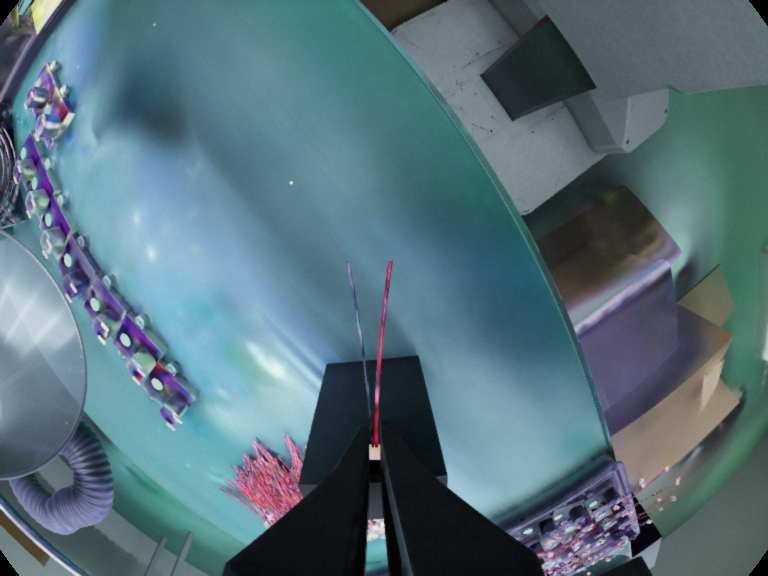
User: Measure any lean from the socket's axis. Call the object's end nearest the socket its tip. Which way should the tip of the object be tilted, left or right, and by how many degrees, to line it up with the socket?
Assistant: Right, 6 degrees
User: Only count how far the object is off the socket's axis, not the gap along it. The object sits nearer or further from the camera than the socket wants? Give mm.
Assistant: Further, 1.7 mm.
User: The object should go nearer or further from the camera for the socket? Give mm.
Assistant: Nearer, 1.7 mm.
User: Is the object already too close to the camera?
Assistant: No
